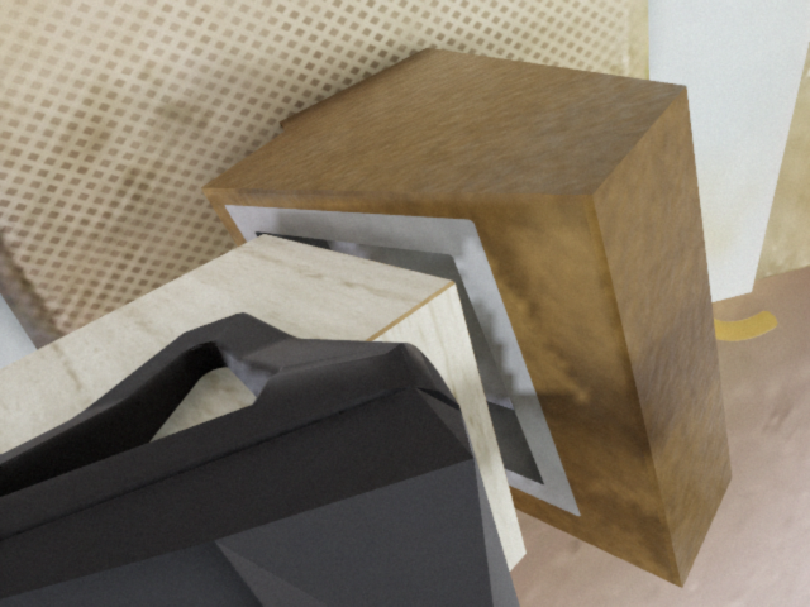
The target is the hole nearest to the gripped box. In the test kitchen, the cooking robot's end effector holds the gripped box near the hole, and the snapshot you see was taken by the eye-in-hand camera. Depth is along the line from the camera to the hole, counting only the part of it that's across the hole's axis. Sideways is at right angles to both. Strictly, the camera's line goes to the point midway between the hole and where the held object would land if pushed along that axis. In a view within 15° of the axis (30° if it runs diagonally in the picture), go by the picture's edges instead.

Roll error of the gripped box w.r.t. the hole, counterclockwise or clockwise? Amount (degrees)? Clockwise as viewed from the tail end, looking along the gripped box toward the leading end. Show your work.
Across its leading end, its midline runs from [340, 251] to [423, 484]
Matched to the hole, that would run from [339, 251] to [424, 484]
So it's rolled about 0°
=> 0°
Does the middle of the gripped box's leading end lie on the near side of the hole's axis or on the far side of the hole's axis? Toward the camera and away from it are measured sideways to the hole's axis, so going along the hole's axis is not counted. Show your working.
Leading end at [386, 381], hole at [393, 353]
Gap along the axis ≈ 12.9 mm
Pushed straight in, it lands at [414, 351]
Its miss has a component of 15.6 px to the near side
Scale that way ≈ 1.39 px/mm
Offset = 15.6 / 1.39 = 11.2 mm
=> near side
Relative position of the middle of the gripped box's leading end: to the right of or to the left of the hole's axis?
right
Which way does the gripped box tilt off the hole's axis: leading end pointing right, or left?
right
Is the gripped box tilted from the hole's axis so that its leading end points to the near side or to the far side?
far side
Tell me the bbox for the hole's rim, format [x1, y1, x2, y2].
[254, 231, 544, 485]
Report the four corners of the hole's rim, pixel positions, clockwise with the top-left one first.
[254, 231], [451, 254], [544, 485], [361, 407]
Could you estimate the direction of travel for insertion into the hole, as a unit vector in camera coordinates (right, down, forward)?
[0.62, -0.63, 0.48]
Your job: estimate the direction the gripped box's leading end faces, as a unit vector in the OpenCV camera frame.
[0.72, -0.49, 0.48]
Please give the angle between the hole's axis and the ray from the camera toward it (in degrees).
66
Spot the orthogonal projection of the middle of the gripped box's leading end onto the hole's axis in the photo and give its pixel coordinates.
[366, 381]
